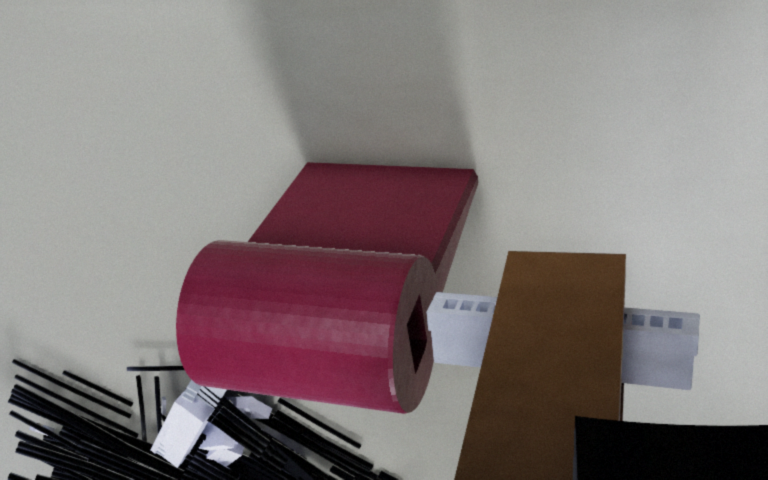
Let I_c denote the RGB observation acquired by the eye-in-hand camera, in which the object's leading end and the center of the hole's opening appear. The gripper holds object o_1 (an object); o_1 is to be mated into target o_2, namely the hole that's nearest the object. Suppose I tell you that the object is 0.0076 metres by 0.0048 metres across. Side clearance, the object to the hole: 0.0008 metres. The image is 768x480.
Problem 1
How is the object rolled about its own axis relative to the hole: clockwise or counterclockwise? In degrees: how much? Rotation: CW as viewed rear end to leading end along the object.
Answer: Clockwise, 9°
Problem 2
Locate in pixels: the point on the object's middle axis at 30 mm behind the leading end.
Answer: (686, 351)
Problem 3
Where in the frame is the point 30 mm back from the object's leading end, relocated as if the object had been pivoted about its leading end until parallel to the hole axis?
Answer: (686, 353)
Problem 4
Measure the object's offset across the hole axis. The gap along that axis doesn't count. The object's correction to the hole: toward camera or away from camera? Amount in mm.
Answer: Away from camera, 7.7 mm.
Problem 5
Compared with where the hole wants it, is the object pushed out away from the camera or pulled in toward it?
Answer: Pulled in
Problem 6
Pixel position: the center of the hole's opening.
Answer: (417, 334)
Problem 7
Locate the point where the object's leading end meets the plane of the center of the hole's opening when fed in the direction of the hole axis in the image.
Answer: (401, 323)
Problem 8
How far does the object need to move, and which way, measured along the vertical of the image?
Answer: 1.1 mm toward the bottom
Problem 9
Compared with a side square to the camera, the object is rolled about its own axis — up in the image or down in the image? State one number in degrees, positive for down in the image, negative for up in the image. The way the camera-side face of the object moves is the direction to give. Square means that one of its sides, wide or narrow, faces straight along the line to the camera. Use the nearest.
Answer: 34
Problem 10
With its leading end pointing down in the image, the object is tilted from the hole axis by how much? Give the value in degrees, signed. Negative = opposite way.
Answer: 0
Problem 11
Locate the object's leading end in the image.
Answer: (433, 327)
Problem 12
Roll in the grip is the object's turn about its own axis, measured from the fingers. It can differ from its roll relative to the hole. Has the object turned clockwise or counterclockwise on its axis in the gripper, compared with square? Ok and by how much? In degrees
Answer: Clockwise, 10°
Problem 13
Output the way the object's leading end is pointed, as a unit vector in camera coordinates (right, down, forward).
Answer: [-0.94, -0.06, 0.33]
